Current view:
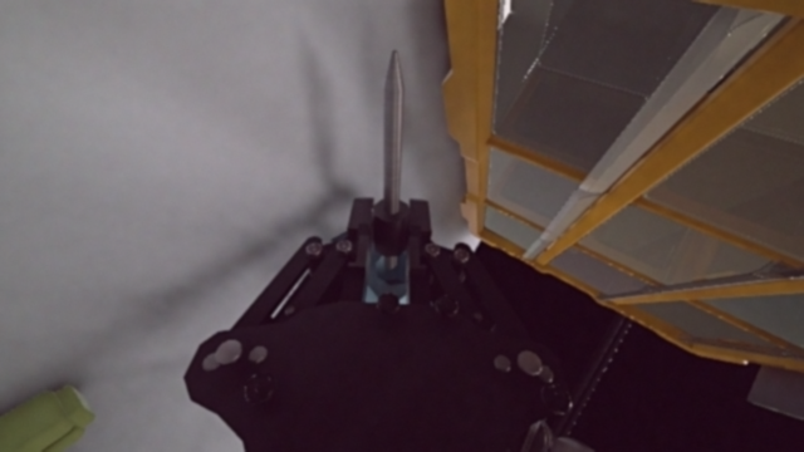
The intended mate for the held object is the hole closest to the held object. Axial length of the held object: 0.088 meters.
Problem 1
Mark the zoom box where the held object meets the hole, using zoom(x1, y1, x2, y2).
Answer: zoom(290, 160, 460, 330)
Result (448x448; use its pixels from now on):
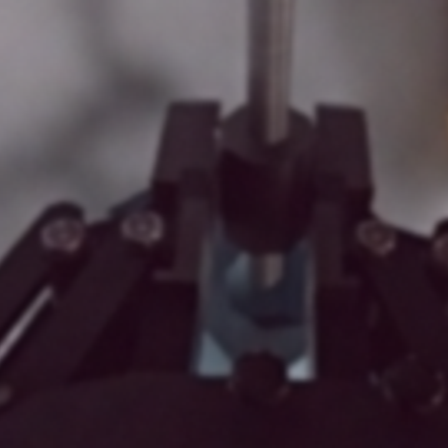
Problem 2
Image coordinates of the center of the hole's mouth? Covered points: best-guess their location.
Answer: [277, 283]
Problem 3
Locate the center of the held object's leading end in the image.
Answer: [263, 282]
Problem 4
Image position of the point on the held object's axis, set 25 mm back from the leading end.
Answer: [266, 179]
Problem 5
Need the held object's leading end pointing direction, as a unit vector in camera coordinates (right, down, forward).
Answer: [-0.04, 0.73, 0.68]
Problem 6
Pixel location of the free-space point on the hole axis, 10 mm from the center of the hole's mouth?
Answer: [278, 252]
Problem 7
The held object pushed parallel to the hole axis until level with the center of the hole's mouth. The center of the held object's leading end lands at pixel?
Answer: [263, 286]
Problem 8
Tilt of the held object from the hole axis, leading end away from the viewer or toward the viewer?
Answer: toward
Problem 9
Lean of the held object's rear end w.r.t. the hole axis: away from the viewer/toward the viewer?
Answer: away
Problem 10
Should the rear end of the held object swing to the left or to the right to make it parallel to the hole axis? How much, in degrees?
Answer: 0 degrees
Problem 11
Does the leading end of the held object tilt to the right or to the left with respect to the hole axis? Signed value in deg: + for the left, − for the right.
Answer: 0
